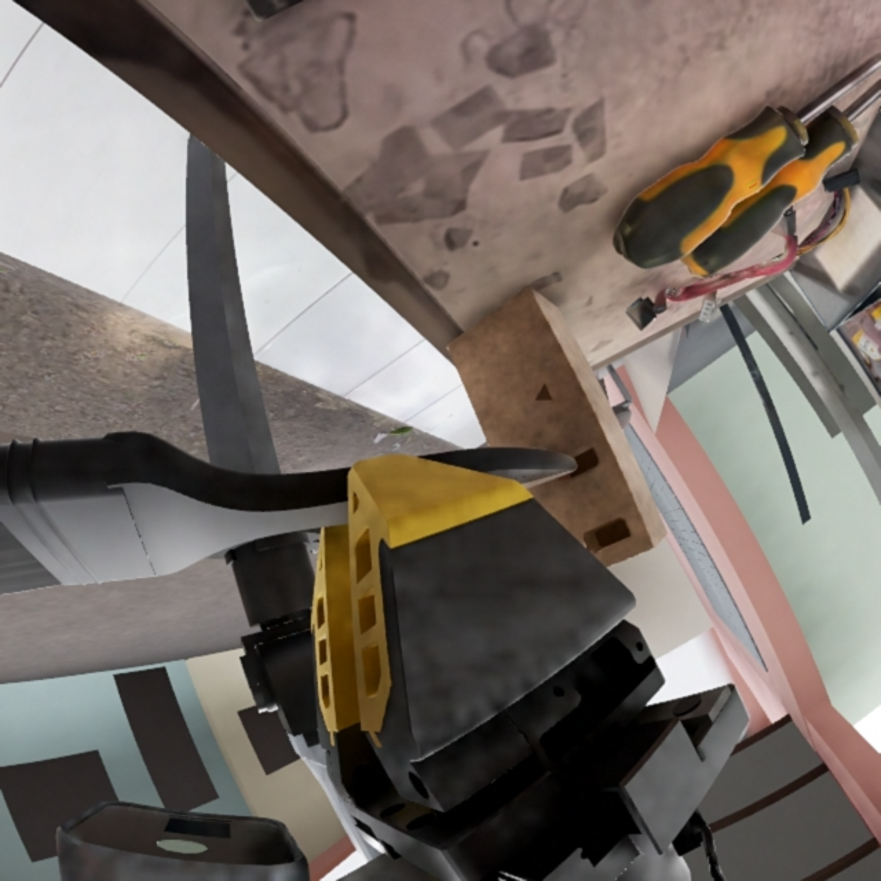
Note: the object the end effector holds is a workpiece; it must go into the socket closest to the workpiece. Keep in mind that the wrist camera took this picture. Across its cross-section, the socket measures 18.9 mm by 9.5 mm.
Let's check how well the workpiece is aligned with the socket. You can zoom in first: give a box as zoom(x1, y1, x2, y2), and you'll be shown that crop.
zoom(470, 360, 630, 520)
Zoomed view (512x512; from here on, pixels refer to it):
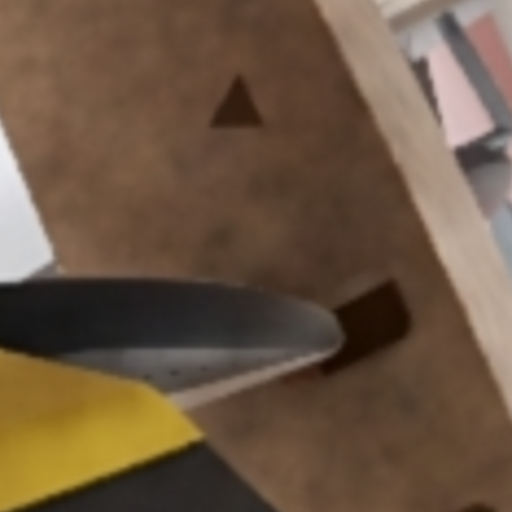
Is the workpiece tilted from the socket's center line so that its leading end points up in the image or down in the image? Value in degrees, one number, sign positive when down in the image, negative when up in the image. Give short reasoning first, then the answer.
Leading end at [332, 330]
30 mm back along its center line: [156, 358]
If it were straight, that would be at [235, 335]
The difference has a component of 20.6 px down in the image
At about 9.49 px/mm, that's 20.6 / 9.49 = 2.2 mm
Its tail end leans asin(2.2 / 30) = 4° that way, so its leading end points up in the image
=> -4
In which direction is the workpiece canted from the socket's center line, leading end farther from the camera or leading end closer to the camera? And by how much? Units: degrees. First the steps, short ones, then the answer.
If it were straight, the workpiece would be seen about 20° from end-on
It's seen about 40° from end-on
Its tail end leans 40 - 20 = 20° farther from the camera, so its leading end points closer to the camera
=> Closer, 20°
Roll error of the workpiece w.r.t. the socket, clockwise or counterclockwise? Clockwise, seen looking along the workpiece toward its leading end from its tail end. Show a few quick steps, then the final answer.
Across its leading end, its midline runs from [322, 311] to [341, 350]
Matched to the socket, that would run from [323, 309] to [340, 351]
So it's rolled about 6° counterclockwise
=> Counterclockwise
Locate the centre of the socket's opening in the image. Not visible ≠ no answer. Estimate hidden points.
[337, 329]
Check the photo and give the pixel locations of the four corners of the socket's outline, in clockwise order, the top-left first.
[260, 327], [386, 260], [418, 331], [289, 396]
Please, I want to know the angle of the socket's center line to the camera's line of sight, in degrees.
19°
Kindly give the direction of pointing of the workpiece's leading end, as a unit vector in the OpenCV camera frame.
[0.83, -0.07, 0.55]
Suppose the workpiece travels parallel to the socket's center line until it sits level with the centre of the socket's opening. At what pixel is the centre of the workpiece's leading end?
[338, 330]
